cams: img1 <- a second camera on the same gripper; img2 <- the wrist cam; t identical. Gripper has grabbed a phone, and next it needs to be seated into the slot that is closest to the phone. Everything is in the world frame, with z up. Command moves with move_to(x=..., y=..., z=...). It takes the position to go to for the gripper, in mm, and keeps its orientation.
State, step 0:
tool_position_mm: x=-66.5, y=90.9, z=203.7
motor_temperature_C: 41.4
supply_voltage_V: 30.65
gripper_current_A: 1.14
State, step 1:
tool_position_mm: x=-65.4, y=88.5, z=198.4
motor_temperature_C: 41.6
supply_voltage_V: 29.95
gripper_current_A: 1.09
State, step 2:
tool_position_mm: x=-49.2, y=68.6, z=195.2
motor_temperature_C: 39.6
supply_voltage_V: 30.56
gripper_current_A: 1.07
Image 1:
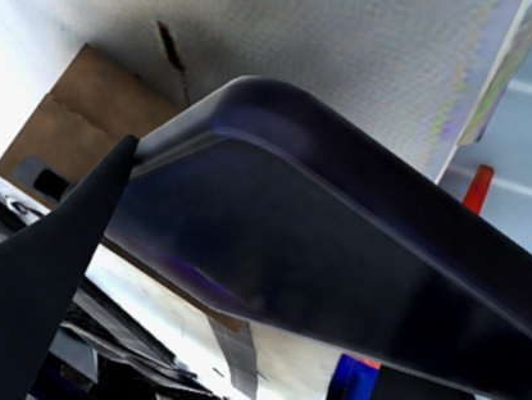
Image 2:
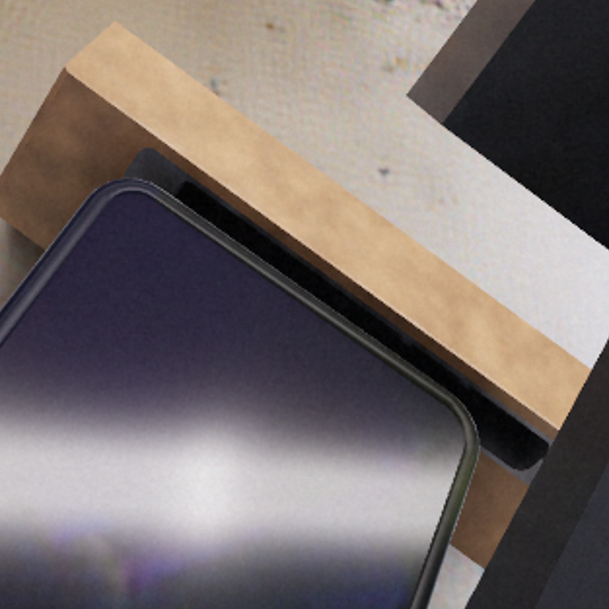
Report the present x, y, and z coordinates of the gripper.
x=-49.2, y=68.6, z=195.2
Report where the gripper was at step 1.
x=-65.4, y=88.5, z=198.4
